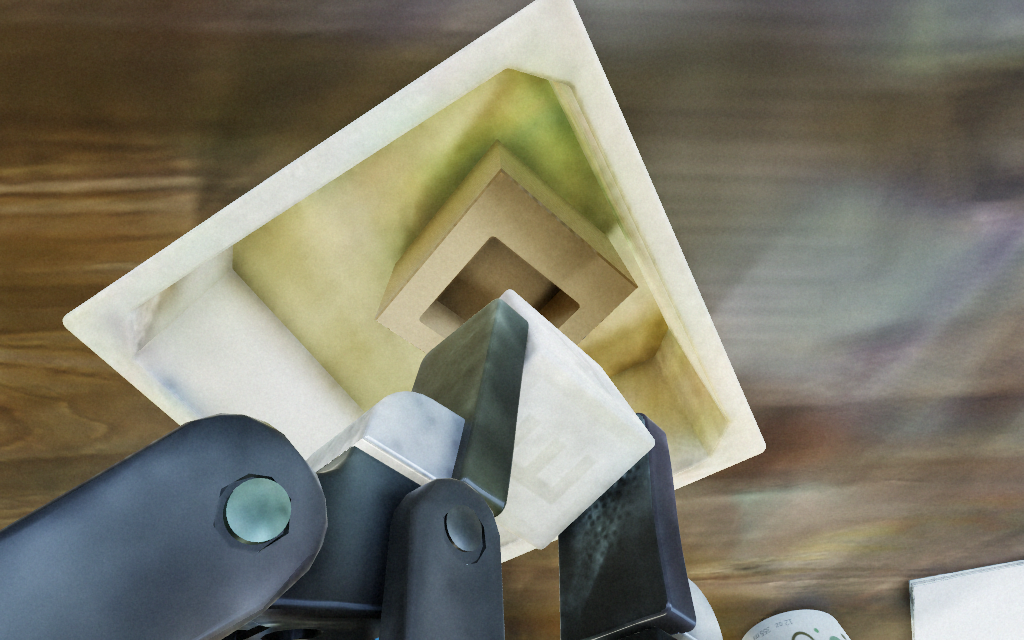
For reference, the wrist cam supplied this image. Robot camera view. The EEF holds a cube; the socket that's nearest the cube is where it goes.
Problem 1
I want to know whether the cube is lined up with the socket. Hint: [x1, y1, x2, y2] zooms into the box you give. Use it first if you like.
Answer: [330, 120, 700, 490]
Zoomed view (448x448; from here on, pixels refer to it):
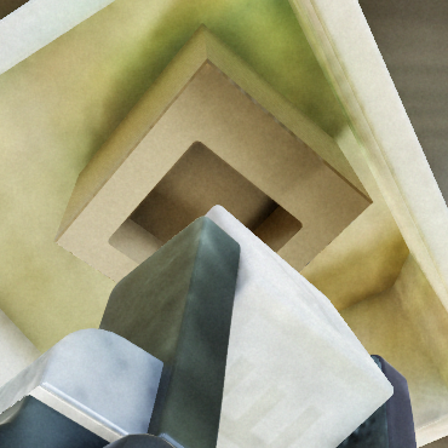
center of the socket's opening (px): (205, 233)
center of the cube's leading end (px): (218, 310)
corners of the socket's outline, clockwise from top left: (196, 138), (304, 225), (212, 314), (105, 241)
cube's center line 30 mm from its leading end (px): (257, 412)
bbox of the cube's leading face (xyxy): [101, 200, 329, 405]
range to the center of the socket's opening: 14.2 cm
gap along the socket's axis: 30.5 mm
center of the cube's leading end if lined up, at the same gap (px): (210, 312)
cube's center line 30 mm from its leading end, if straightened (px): (229, 433)
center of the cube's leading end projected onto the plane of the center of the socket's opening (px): (212, 232)
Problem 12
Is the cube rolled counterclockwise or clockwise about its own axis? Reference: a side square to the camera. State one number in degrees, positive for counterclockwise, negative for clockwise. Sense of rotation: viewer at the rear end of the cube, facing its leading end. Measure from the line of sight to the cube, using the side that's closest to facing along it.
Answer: +28
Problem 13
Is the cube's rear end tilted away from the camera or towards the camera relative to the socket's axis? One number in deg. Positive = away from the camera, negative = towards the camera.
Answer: -6
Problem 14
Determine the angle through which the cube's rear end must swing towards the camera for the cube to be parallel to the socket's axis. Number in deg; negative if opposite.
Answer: -6
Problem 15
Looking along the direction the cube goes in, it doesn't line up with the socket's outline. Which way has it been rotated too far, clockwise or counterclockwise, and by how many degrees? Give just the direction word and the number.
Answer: clockwise 4
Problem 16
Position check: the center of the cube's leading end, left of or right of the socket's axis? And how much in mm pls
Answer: right, 1.6 mm
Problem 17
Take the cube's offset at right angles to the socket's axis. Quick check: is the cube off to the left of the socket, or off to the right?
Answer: It's off to the right.
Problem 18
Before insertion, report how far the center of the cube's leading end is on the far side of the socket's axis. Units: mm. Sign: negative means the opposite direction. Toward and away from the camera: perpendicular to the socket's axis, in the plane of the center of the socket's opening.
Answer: -0.2
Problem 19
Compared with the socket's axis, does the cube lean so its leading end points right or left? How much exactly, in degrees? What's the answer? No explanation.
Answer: left, 8°
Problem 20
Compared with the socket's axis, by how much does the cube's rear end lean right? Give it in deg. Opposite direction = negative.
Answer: +8
